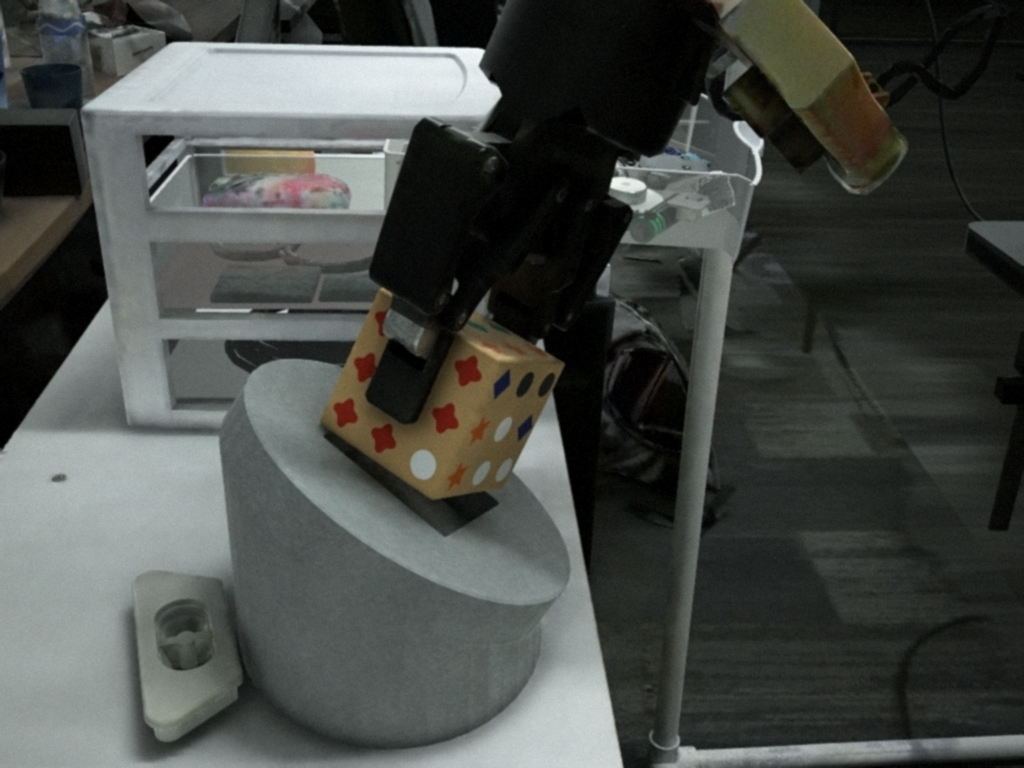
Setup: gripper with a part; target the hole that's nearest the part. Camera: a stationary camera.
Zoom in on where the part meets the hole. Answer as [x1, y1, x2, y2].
[220, 280, 620, 680]
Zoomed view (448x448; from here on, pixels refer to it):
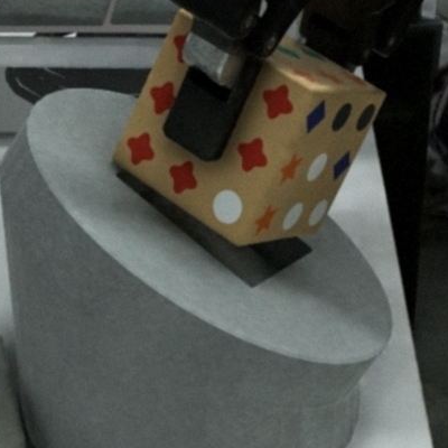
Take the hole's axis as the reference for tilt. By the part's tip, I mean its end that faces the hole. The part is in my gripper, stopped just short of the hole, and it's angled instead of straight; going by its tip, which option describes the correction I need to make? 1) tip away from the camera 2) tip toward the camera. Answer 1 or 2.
1
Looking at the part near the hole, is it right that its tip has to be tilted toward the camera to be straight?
No
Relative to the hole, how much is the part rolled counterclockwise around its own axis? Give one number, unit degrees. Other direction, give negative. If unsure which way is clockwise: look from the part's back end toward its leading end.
-10
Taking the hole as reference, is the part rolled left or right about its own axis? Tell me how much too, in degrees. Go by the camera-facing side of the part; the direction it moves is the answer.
10° left
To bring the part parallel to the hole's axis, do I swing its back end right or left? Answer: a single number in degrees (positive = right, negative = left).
8
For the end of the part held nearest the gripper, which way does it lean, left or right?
left
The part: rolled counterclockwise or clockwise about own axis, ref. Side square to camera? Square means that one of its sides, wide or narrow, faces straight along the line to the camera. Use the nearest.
Clockwise
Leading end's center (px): (217, 198)
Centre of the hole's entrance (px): (219, 214)
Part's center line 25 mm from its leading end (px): (246, 135)
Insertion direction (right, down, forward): [-0.55, 0.79, 0.28]
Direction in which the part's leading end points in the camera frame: [-0.43, 0.88, 0.21]
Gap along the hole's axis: 5 mm
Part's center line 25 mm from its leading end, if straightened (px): (254, 142)
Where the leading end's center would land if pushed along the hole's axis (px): (209, 209)
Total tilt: 9°
